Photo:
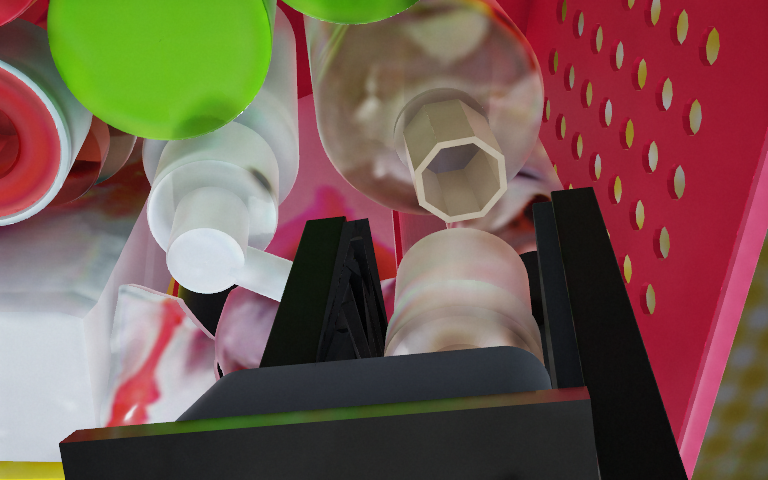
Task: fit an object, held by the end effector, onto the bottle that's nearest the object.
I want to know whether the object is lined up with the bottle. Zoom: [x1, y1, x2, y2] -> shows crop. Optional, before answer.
[280, 120, 590, 430]
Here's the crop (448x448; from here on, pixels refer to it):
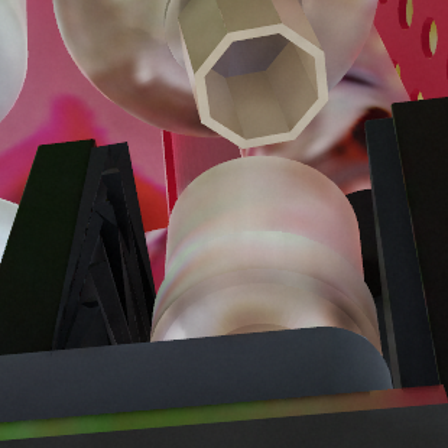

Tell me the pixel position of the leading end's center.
(262, 239)

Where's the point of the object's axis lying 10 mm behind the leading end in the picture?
(261, 285)

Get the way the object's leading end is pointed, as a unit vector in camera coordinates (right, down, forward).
[0.10, -0.49, 0.86]

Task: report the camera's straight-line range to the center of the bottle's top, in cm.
19.0 cm

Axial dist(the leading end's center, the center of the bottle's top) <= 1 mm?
No

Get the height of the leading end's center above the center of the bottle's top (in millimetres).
31.9

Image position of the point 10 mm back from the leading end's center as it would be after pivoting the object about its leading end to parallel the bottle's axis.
(277, 285)

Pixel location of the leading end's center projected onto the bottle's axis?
(305, 202)

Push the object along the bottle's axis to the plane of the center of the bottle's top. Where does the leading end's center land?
(226, 121)

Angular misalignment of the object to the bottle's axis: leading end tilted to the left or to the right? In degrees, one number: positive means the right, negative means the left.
+10
